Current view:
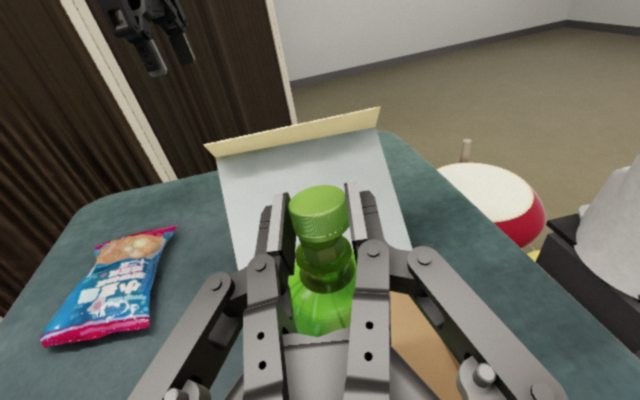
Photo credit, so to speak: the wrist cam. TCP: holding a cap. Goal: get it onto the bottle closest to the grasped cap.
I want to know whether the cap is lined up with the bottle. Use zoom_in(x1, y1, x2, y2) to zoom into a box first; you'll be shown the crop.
zoom_in(300, 200, 400, 300)
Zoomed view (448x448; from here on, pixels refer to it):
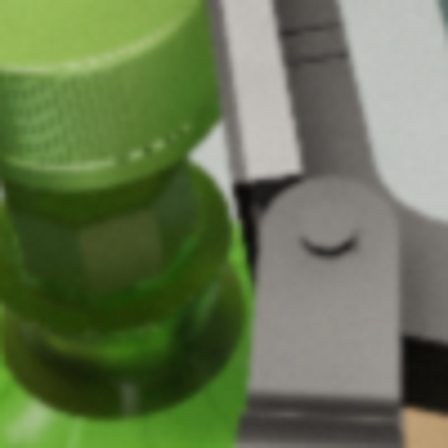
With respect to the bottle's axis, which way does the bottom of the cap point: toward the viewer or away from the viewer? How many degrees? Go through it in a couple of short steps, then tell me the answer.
If it were straight, the cap would be seen about 48° from end-on
It's seen about 55° from end-on
Its rear end leans 55 - 48 = 7° away from the viewer, so its bottom points toward the viewer
Answer: toward, 7 deg
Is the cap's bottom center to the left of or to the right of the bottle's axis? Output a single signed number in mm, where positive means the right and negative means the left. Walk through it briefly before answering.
Bottom at [100, 107], bottle at [88, 155]
Gap along the axis ≈ 10.9 mm
Pushed straight on, it lands at [112, 172]
Its miss has a component of 20.3 px to the right
Scale that way ≈ 8.09 px/mm
Offset = 20.3 / 8.09 = 2.5 mm
Answer: 2.5
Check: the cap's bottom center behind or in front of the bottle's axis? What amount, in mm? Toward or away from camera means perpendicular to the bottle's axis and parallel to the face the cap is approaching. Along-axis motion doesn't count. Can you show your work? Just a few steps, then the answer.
Bottom at [100, 107], bottle at [88, 155]
Gap along the axis ≈ 10.9 mm
Pushed straight on, it lands at [112, 172]
Its miss has a component of 21.2 px toward the viewer
Scale that way ≈ 5.68 px/mm
Offset = 21.2 / 5.68 = 3.7 mm
Answer: in front, 3.7 mm
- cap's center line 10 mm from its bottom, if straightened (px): [88, 42]
